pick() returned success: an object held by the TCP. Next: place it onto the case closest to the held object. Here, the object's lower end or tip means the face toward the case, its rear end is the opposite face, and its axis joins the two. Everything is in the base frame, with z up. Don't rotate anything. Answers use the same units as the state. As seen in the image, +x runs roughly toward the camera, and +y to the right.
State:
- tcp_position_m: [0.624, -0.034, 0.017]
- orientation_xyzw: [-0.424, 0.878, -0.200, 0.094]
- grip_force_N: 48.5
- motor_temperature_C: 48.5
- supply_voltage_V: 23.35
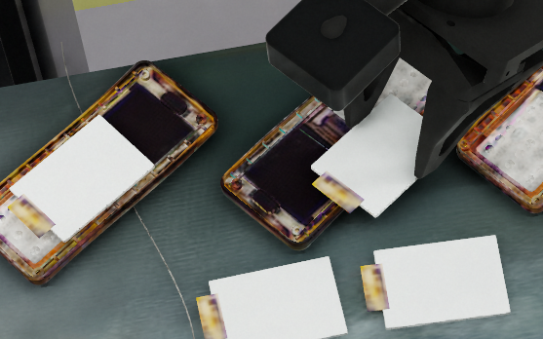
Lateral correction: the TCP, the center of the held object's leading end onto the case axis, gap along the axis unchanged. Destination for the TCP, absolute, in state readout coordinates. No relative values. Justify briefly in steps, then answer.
Now at [0.624, -0.034, 0.017]
Move by [-0.016, -0.020, 0.000]
x: 0.624 - 0.016 = 0.608
y: -0.034 - 0.020 = -0.054
z: 0.017 + 0.000 = 0.017
So: [0.608, -0.054, 0.017]
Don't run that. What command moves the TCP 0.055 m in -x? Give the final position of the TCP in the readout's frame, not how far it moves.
[0.569, -0.034, 0.017]
